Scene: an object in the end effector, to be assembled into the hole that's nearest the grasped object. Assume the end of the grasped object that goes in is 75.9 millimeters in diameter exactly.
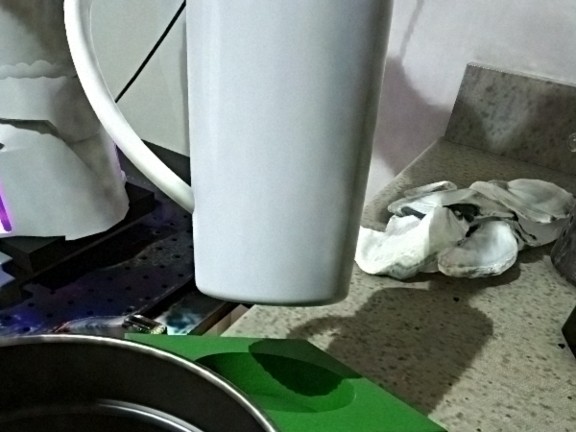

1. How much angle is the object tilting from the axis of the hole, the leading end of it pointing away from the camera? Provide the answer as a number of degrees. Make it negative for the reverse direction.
-1
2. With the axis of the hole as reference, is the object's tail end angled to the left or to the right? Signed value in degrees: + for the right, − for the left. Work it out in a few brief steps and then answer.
Leading end at (271, 294)
50 mm back along its center line: (279, 182)
If it were straight, that would be at (287, 183)
The difference has a component of 8.5 px to the left
At about 2.25 px/mm, that's 8.5 / 2.25 = 3.8 mm
Its tail end leans asin(3.8 / 50) = 4° that way, so its leading end points to the right
Answer: -4
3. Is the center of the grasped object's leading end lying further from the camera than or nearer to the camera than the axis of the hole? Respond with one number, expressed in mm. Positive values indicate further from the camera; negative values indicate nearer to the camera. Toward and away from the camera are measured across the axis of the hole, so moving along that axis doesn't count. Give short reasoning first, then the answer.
Leading end at (271, 294), hole at (272, 377)
Gap along the axis ≈ 37.2 mm
Pushed straight in, it lands at (261, 368)
Its miss has a component of 7.6 px further from the camera
Scale that way ≈ 0.63 px/mm
Offset = 7.6 / 0.63 = 12.1 mm
Answer: 12.1
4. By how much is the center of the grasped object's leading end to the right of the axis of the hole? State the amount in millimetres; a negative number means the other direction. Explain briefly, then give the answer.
Leading end at (271, 294), hole at (272, 377)
Gap along the axis ≈ 37.2 mm
Pushed straight in, it lands at (261, 368)
Its miss has a component of 12.5 px to the left
Scale that way ≈ 2.07 px/mm
Offset = 12.5 / 2.07 = 6.0 mm
Answer: -6.0
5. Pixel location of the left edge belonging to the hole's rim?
(187, 365)
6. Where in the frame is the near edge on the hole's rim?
(268, 409)
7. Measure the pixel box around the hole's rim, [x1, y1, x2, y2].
[188, 352, 356, 412]
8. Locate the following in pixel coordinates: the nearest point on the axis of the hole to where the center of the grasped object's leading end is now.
(284, 300)
